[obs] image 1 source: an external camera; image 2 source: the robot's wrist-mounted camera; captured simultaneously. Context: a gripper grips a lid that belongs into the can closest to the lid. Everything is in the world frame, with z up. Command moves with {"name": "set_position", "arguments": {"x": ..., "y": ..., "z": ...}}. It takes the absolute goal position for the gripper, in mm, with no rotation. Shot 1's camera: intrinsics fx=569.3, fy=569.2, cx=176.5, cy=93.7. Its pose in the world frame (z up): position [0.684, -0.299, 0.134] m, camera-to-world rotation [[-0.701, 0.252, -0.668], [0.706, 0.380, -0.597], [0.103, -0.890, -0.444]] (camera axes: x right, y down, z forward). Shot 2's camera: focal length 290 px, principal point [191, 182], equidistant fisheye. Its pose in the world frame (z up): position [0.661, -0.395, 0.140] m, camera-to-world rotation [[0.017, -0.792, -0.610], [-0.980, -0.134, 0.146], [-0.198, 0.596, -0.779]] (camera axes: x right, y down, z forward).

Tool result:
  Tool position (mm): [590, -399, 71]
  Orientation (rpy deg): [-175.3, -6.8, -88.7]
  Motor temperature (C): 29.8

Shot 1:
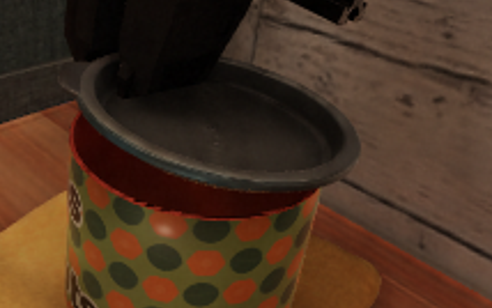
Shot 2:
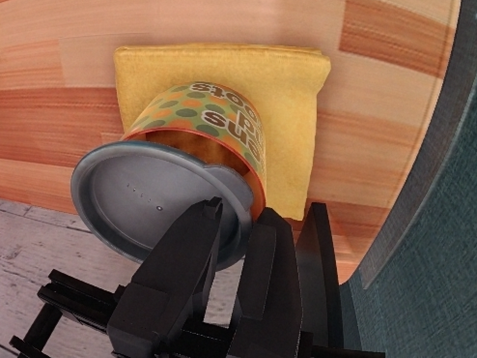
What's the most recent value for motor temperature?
29.8 C

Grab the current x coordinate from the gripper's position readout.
590

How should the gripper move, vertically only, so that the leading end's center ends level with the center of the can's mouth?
{"name": "set_position", "arguments": {"x": 590, "y": -399, "z": 65}}

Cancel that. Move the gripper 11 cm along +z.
{"name": "set_position", "arguments": {"x": 590, "y": -399, "z": 181}}
